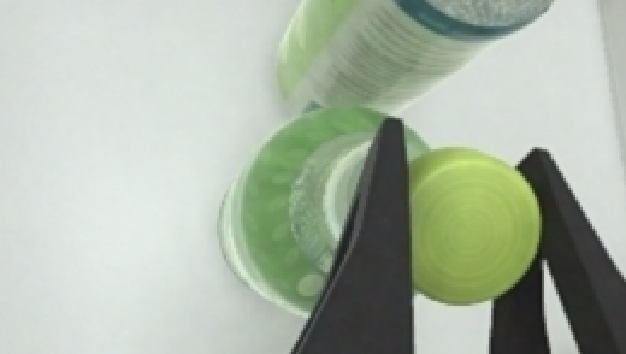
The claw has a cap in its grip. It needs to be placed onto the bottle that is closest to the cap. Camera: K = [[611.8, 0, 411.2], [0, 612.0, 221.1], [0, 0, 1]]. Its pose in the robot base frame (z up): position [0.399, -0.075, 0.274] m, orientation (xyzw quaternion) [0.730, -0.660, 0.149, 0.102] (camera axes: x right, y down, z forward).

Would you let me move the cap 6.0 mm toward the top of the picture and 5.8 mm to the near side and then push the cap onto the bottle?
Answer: Not yet. Swing the cap's tail end 13° toward the top of the picture and 10° to the far side, pivoting on its leading end. Then make that move, and slide it straight on.
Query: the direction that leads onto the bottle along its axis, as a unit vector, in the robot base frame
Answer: [0.00, 0.00, -1.00]
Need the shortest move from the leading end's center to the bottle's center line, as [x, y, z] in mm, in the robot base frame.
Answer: [4.2, 7.2, 0.0]
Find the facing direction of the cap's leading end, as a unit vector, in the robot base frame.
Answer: [0.26, -0.11, -0.96]
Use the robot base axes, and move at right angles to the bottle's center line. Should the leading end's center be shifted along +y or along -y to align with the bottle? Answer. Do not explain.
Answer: +y
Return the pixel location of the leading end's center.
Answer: (452, 220)
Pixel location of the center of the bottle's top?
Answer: (403, 199)
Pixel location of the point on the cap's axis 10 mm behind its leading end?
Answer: (466, 231)
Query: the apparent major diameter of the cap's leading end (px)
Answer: 148
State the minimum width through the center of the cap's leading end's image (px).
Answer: 138
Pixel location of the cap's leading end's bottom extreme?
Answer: (460, 289)
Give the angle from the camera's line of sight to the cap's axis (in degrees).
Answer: 20
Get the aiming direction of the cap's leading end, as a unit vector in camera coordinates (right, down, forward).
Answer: [-0.21, -0.21, 0.95]
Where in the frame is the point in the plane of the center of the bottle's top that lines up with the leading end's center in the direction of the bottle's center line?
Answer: (432, 222)
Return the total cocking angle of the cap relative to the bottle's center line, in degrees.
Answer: 17
